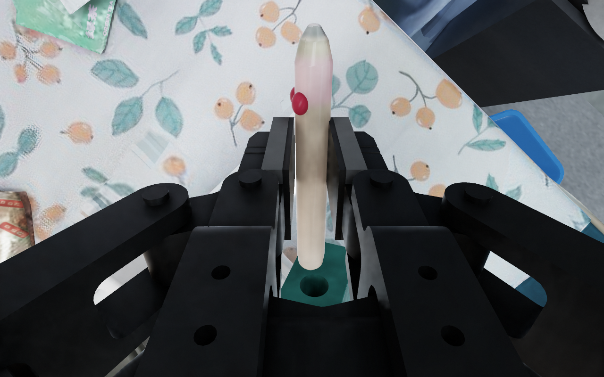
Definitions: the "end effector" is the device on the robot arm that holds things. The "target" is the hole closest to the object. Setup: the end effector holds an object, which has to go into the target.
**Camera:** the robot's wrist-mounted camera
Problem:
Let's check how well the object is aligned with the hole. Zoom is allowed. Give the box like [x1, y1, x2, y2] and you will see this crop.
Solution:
[210, 170, 370, 330]
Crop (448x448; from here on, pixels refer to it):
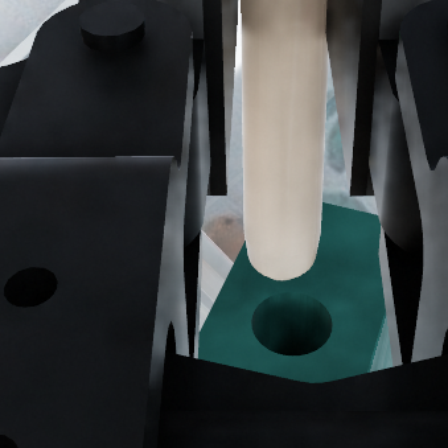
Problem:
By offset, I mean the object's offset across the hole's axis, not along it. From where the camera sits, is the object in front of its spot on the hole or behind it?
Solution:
behind
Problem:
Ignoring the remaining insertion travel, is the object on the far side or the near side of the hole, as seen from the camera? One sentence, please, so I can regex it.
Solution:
It is on the far side.
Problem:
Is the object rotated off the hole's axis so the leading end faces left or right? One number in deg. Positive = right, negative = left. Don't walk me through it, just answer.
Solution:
1
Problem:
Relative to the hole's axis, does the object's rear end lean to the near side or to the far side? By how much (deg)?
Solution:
0 degrees
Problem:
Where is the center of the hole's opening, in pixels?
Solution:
[291, 323]
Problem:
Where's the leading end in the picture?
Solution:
[281, 268]
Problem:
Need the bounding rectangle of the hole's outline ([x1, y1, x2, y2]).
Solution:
[251, 292, 332, 355]
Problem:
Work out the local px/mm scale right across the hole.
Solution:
6.5
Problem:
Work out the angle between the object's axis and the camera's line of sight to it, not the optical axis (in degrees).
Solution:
45
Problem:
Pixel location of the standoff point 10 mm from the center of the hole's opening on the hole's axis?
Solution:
[293, 276]
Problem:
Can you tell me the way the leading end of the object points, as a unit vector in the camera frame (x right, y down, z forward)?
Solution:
[0.00, 0.84, 0.54]
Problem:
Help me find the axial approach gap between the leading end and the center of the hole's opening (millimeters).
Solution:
10.1
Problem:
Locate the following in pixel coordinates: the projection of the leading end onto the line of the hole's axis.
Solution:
[293, 276]
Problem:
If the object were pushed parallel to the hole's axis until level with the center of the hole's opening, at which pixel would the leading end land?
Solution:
[280, 315]
